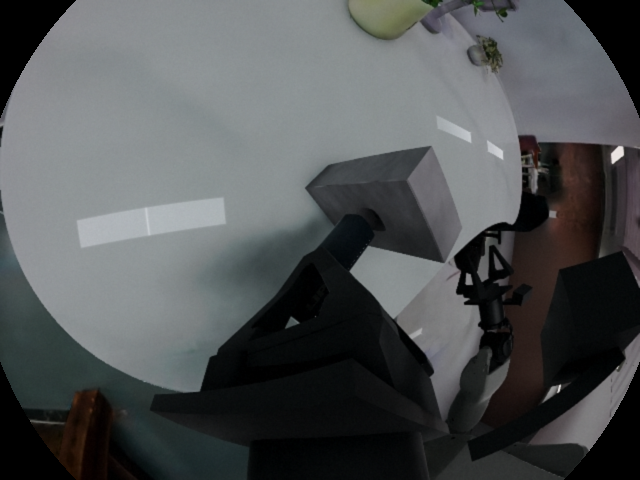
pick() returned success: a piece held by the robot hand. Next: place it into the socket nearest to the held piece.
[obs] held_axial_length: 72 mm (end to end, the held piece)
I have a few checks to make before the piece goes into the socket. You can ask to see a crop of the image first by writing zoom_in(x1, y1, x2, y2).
zoom_in(210, 140, 410, 340)
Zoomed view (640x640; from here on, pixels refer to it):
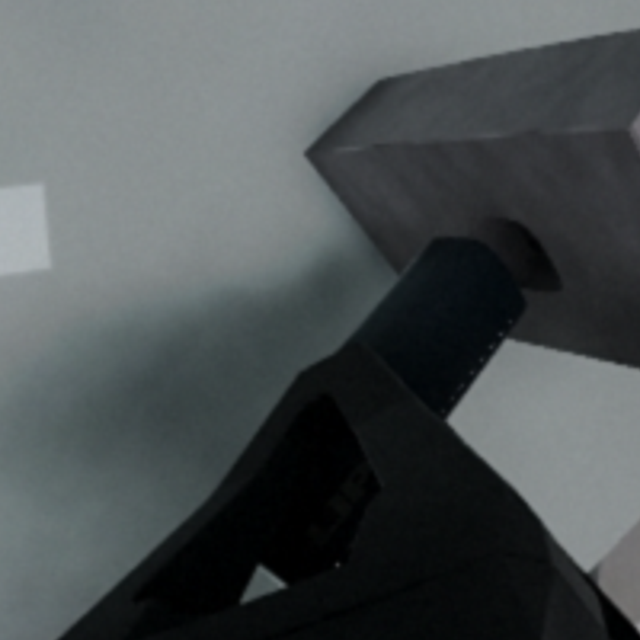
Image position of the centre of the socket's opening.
x=516, y=255
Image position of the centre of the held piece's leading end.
x=480, y=274
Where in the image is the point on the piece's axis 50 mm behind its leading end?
x=330, y=466
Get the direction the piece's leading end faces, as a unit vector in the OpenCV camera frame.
[0.60, -0.72, 0.35]
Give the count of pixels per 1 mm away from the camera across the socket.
2.2
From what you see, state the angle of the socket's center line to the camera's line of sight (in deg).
62°
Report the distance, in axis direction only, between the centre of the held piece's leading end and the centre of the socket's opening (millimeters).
11.1 mm
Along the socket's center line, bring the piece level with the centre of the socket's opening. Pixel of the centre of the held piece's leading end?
x=510, y=237
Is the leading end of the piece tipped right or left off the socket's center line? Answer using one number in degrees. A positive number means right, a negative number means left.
-2
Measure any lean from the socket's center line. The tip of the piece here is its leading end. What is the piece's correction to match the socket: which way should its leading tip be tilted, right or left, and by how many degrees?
Right, 2 degrees
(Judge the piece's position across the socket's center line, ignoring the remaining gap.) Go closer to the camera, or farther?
Farther.
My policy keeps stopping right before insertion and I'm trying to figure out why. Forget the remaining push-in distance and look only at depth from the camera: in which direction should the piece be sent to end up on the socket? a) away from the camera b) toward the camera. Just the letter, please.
a
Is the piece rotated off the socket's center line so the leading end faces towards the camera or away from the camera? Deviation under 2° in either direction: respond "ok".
Away
